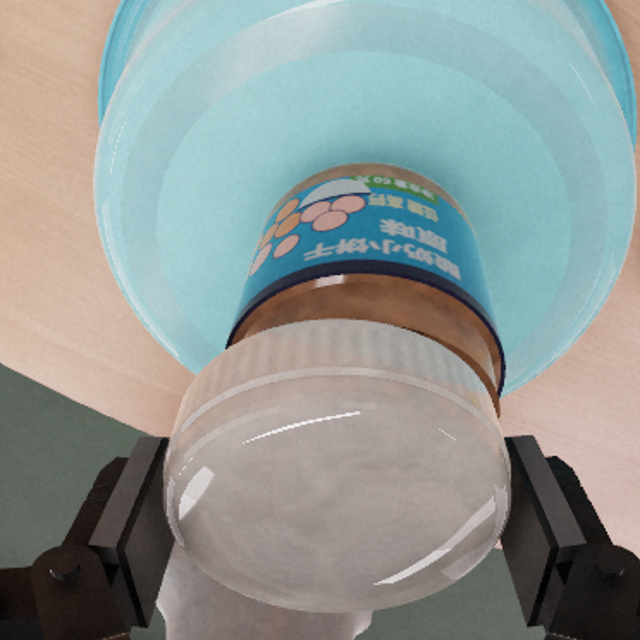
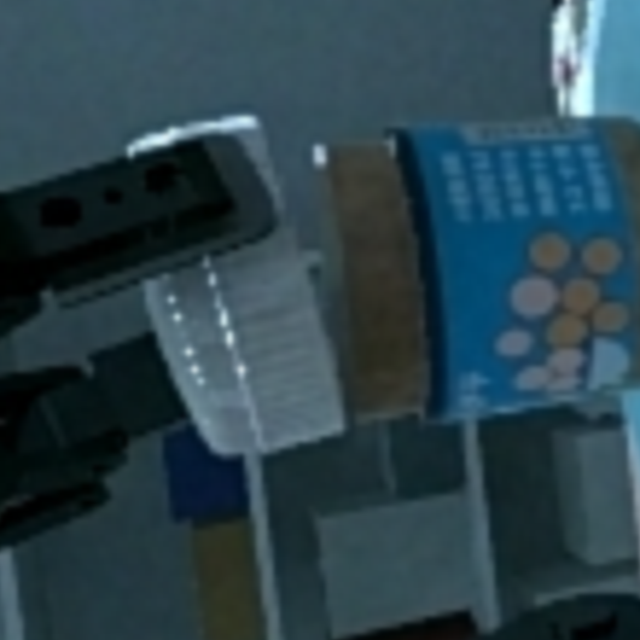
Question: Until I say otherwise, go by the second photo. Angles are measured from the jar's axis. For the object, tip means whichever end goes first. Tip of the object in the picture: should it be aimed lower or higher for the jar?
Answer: lower
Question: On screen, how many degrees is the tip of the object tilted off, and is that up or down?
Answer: 8°, up
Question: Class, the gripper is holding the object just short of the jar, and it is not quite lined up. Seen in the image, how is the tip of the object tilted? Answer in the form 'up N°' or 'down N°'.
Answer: up 8°
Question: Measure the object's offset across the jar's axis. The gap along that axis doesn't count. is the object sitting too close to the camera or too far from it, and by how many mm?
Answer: too close to the camera, 4.5 mm
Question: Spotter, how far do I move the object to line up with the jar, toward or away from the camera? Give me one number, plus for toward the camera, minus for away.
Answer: -4.5 mm
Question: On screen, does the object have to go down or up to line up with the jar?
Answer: Down
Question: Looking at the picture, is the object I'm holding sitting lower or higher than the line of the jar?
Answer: higher
